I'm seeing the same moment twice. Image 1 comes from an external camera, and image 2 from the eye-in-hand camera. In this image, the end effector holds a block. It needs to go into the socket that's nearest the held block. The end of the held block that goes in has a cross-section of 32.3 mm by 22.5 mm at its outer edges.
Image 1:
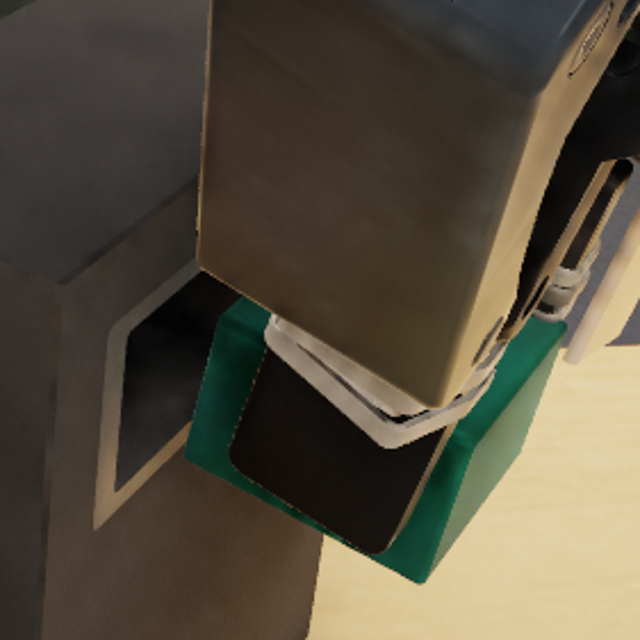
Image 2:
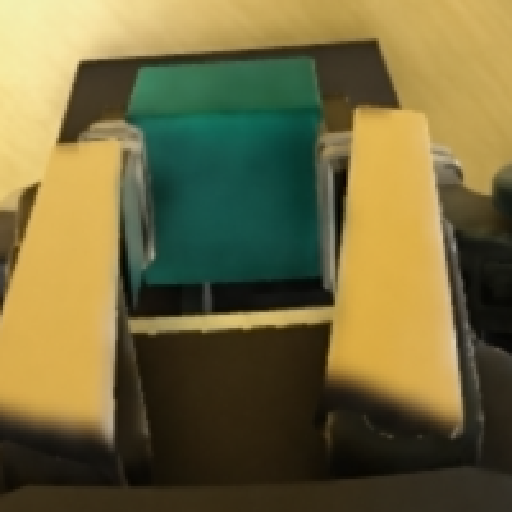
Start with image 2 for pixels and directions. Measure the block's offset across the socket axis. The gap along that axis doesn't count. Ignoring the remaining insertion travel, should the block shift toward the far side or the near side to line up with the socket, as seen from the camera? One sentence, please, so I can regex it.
It should shift toward the near side.
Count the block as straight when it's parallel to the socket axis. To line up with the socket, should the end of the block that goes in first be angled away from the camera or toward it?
away
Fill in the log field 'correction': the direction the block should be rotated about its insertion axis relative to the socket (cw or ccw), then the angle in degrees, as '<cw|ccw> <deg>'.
ccw 2
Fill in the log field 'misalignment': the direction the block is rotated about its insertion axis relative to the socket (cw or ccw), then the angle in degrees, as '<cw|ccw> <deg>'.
cw 2
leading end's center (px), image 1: (263, 328)
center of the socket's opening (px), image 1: (195, 348)
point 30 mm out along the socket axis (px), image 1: (416, 436)
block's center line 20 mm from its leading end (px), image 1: (401, 399)
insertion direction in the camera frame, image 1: [-0.92, -0.32, 0.24]
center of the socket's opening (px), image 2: (291, 265)
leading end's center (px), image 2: (236, 249)
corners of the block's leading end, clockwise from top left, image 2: (156, 221), (318, 213), (325, 278), (144, 286)
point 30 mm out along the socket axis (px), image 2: (285, 134)
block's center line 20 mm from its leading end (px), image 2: (228, 156)
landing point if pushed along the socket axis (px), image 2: (237, 264)
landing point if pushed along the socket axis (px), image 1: (236, 318)
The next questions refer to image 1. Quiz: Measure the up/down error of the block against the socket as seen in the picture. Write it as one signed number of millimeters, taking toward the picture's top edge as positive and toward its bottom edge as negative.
+5.3 mm
